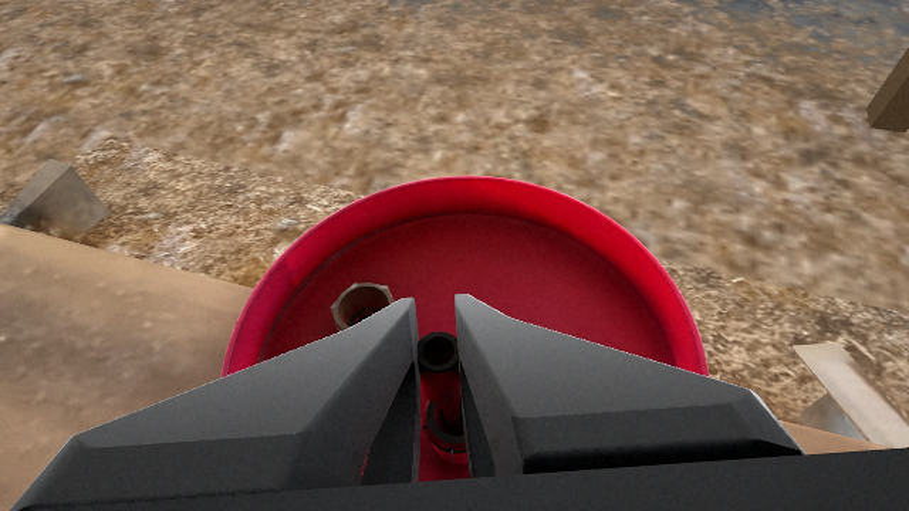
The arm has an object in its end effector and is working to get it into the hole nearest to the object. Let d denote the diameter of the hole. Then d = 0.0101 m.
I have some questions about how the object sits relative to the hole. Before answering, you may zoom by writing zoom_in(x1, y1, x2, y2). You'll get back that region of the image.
zoom_in(390, 300, 540, 450)
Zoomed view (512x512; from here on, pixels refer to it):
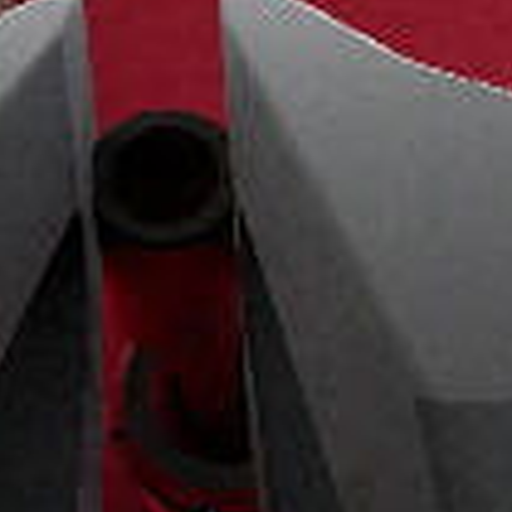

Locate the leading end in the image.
[178, 291]

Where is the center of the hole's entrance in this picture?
[225, 387]

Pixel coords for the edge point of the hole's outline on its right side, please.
[303, 377]

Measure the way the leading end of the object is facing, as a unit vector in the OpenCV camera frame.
[0.04, 0.64, 0.77]

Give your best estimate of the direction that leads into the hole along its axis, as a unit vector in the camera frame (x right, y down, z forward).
[0.04, 0.59, 0.81]

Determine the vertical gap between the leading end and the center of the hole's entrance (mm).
6.3 mm

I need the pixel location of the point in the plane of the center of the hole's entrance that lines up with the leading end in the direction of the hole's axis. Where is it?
[183, 328]

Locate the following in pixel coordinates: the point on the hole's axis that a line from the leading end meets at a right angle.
[222, 352]

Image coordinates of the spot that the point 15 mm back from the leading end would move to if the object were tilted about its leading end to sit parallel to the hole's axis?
[163, 188]

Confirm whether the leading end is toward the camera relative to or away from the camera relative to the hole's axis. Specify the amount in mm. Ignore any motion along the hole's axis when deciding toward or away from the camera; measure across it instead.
Away, 4.5 mm

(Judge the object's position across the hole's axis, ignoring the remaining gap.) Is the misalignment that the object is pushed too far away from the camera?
Yes

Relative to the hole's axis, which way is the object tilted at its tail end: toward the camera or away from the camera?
Away
